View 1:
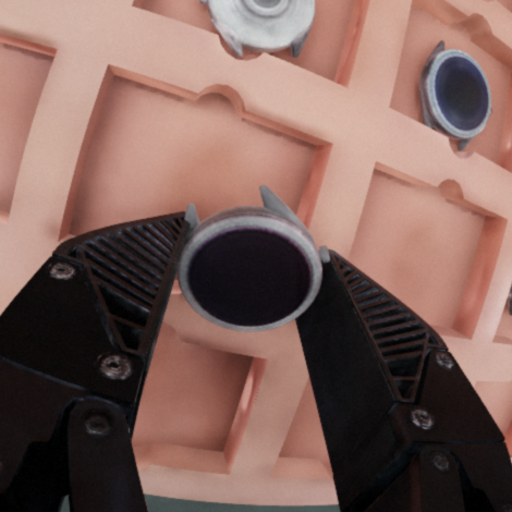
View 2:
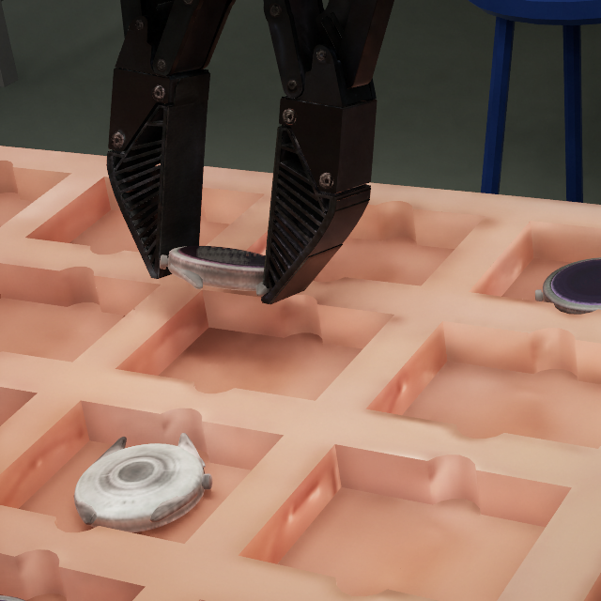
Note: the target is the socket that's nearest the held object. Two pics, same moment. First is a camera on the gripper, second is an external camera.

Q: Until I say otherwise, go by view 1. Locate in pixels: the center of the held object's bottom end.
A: x=249, y=262
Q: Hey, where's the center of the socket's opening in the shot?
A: x=197, y=190
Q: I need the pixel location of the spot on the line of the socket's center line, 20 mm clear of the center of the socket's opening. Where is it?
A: x=203, y=195
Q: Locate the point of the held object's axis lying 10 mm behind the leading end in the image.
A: x=249, y=281
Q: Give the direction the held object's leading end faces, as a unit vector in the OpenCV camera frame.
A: [-0.03, -0.42, 0.91]
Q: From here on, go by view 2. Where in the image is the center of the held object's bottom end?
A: x=224, y=283
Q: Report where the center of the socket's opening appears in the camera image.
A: x=255, y=343
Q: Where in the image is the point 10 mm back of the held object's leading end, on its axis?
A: x=228, y=256
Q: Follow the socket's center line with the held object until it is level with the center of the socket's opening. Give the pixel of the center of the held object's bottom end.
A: x=230, y=315
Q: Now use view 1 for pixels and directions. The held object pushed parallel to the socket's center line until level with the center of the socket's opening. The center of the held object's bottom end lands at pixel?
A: x=241, y=252
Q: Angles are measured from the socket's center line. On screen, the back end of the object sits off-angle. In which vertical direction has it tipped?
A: Down
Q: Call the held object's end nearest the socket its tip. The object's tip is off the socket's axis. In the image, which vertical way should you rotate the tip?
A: Down
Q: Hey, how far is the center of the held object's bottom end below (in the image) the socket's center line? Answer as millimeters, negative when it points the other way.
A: 21.2
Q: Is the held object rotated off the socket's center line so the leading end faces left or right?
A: right
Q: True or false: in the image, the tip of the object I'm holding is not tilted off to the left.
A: True
